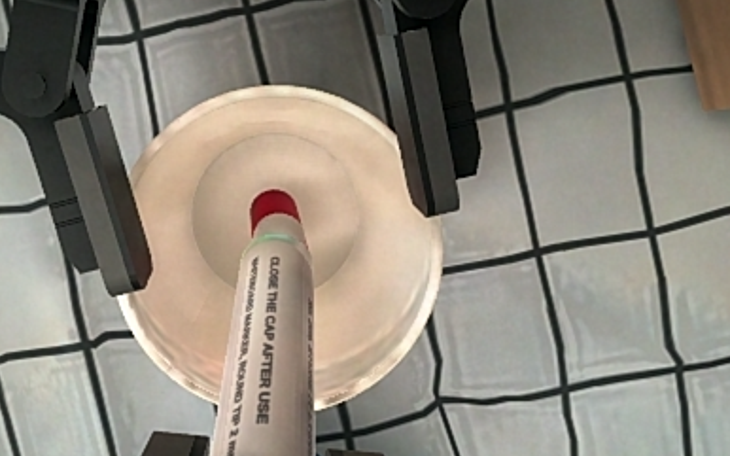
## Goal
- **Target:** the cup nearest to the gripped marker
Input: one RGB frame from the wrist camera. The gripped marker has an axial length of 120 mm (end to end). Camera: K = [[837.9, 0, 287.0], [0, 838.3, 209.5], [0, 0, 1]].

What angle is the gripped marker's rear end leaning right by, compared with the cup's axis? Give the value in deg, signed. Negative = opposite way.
-2
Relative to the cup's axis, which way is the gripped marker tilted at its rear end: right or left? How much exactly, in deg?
Left, 2°
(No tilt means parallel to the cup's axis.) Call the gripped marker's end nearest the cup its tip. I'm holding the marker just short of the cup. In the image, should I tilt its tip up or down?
Down
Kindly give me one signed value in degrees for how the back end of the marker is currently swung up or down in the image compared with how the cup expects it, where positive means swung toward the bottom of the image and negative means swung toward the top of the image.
+20°
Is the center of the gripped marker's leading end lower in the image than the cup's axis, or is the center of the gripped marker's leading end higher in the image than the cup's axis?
Higher
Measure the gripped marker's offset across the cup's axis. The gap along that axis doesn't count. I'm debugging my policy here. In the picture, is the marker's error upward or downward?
Upward
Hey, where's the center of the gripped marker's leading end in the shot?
(279, 235)
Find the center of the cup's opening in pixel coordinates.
(277, 254)
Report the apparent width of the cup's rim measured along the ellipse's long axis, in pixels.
310 px
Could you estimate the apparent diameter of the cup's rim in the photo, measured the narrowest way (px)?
304 px
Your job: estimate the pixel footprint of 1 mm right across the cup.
4.4
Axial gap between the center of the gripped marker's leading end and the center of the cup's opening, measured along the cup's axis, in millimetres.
Unclear from nearly end-on: about 0 to 6 mm. A look from the side would help.
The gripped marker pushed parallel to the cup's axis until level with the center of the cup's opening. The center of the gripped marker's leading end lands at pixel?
(279, 233)
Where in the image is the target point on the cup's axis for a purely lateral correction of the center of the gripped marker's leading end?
(277, 256)
